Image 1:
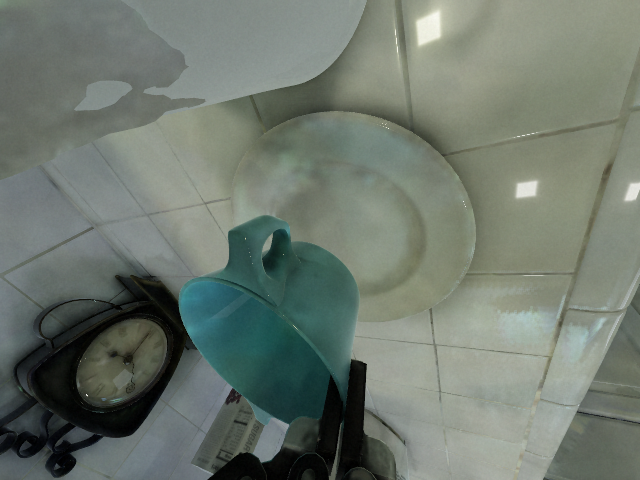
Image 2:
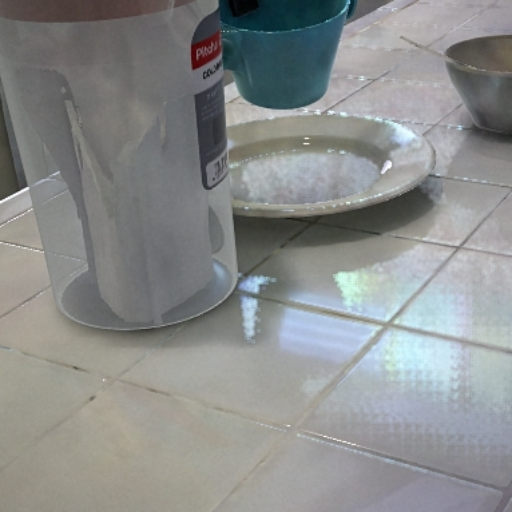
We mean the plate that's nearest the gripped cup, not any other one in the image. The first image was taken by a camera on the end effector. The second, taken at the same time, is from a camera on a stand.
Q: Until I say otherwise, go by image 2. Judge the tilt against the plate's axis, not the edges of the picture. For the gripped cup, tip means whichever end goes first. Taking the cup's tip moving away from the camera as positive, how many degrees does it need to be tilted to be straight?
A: -10°

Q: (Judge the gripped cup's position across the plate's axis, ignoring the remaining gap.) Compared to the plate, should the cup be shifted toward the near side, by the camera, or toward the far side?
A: Toward the far side, 7.7 mm.

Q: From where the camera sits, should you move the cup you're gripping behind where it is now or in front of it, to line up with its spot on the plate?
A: Behind

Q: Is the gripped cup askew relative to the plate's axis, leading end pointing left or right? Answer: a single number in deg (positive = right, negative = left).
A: -2

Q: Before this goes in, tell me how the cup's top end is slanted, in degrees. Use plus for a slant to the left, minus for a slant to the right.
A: -2°
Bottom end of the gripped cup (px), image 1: (313, 282)
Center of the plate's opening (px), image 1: (336, 247)
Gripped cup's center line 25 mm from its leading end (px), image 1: (294, 307)
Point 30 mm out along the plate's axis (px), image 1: (326, 269)
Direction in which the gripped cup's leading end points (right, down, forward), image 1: [0.45, -0.47, 0.76]
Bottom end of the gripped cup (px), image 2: (284, 89)
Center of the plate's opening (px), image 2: (297, 156)
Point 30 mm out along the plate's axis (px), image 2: (295, 118)
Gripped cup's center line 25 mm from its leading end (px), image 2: (282, 56)
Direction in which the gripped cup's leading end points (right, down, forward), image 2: [0.02, 0.78, 0.63]
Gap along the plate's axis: 55.1 mm
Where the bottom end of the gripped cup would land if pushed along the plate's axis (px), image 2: (289, 161)
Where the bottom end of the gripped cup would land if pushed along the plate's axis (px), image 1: (335, 237)
